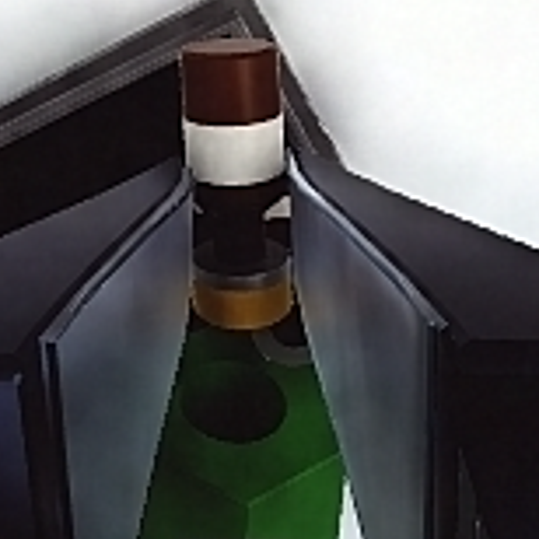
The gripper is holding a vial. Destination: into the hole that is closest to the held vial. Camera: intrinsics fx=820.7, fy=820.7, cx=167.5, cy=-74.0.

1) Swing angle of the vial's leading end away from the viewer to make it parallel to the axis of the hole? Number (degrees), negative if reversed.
9
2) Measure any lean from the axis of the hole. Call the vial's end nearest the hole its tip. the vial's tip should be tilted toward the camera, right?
no
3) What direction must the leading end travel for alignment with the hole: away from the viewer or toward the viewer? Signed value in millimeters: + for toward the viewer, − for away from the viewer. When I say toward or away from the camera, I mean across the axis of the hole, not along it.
-4.0
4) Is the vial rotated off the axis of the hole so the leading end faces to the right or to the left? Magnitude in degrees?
Right, 8°
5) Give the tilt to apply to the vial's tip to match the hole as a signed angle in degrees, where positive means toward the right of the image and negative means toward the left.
-8°
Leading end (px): (242, 305)
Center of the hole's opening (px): (231, 399)
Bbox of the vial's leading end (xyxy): [194, 282, 292, 330]
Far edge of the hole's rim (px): (235, 361)
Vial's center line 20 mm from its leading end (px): (236, 183)
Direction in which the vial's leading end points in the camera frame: [0.06, 1.00, 0.02]
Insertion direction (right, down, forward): [-0.06, 0.98, 0.19]
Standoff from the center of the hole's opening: 21.2 mm
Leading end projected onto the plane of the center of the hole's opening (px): (233, 417)
